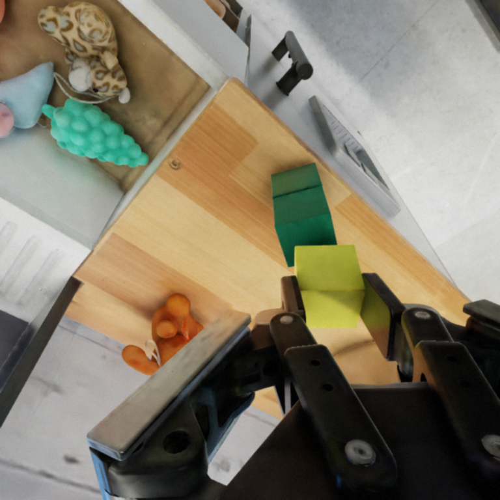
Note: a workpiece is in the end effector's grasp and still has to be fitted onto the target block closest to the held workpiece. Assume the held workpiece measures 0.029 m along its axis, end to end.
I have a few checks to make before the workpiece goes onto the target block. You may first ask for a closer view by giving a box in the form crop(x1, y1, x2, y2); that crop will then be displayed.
crop(220, 180, 390, 350)
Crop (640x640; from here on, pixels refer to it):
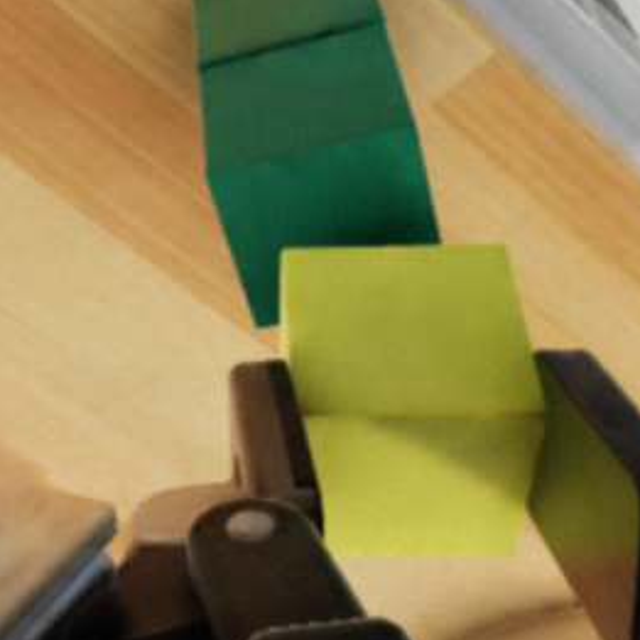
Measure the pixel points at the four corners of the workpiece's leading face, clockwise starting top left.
x=281, y=246, x=506, y=241, x=480, y=387, x=277, y=390
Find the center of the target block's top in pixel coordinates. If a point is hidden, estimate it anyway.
x=331, y=234
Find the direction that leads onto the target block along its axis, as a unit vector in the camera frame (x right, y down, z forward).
[0.01, -0.62, 0.79]
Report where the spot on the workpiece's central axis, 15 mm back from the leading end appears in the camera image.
x=397, y=402
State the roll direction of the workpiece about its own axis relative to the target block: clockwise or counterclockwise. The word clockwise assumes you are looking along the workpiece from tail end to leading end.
clockwise
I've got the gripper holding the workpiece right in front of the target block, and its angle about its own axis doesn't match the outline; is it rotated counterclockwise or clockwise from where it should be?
It's rotated 14.0° clockwise from where it should be.
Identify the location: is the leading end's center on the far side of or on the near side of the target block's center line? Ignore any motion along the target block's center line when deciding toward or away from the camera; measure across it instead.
far side
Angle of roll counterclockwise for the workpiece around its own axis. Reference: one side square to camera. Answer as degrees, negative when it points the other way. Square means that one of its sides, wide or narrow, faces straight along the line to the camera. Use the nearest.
-9.6
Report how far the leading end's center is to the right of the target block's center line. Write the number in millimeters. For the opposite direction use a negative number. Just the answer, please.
4.8
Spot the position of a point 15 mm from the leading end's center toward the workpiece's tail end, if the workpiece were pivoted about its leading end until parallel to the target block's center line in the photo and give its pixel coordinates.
x=402, y=395
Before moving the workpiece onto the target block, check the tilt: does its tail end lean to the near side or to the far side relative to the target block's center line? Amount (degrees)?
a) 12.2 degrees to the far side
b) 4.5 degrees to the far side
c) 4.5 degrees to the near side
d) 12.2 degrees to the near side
b
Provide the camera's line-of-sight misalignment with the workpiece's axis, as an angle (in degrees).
46.3
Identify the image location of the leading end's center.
x=385, y=320
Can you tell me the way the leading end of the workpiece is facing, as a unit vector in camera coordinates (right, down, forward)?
[0.04, -0.69, 0.73]
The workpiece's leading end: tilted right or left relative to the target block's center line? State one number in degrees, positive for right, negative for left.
3.1
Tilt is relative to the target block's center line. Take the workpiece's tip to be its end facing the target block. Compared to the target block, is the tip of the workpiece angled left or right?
Right.
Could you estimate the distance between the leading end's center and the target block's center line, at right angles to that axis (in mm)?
10.5
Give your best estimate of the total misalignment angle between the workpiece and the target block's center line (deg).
5.4
